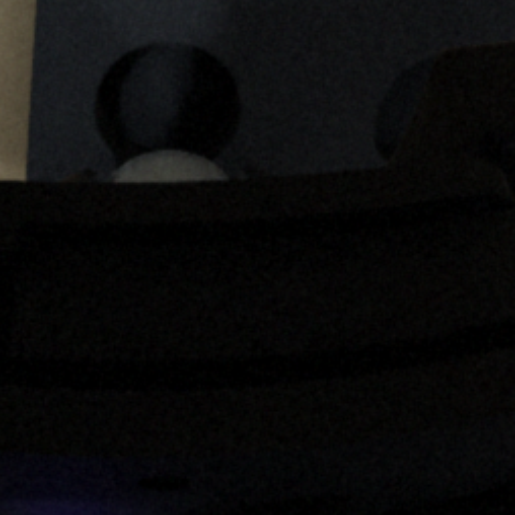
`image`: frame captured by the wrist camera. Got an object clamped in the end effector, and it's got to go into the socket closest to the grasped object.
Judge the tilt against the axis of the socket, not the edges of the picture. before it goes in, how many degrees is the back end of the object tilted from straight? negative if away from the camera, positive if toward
+10.6°
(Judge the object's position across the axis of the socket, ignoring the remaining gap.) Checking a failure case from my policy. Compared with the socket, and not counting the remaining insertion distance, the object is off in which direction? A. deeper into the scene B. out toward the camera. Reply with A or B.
A
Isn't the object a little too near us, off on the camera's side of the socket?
No
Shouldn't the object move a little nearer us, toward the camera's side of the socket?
Yes
